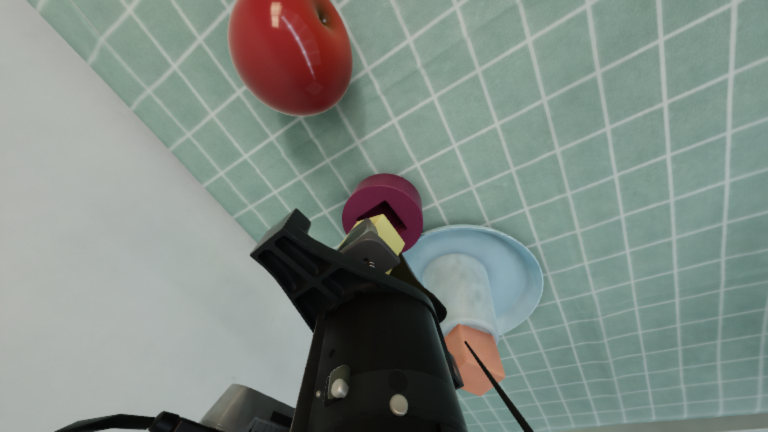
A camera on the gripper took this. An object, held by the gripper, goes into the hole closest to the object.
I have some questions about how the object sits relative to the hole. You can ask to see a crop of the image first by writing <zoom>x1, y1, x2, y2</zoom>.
<zoom>320, 160, 440, 280</zoom>
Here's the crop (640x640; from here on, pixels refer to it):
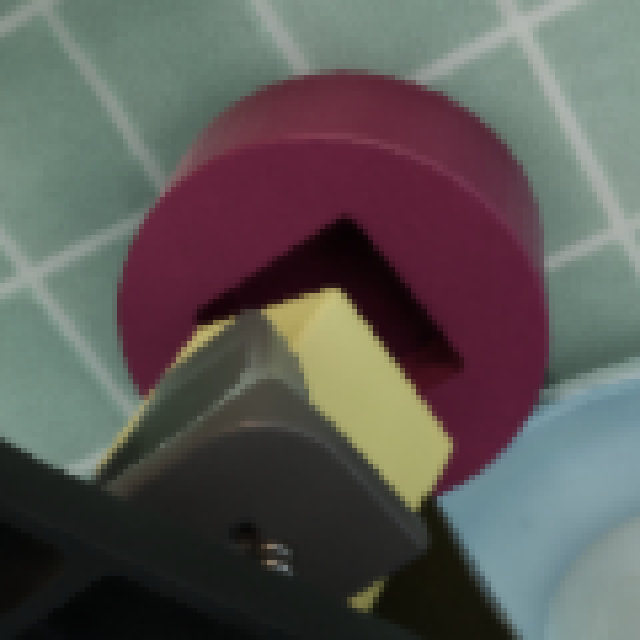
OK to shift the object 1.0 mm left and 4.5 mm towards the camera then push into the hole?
No. That move goes the wrong way. Swing the object's back end 16.1° right and 19.4° towards the camera, pivoting on its leading end. Roll it 3.2° counterclockwise, as seen from its back end. Shift the object 1.0 mm left and 4.5 mm away from the camera. Then push it straight in.
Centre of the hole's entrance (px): (329, 340)
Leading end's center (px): (323, 387)
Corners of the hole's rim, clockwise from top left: (189, 314), (348, 211), (470, 366), (312, 456)
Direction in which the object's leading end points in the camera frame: [0.44, -0.63, 0.64]
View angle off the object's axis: 53.9°
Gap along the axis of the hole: 22.7 mm
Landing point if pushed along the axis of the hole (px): (339, 321)
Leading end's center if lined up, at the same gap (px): (312, 408)
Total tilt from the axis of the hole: 25.0°
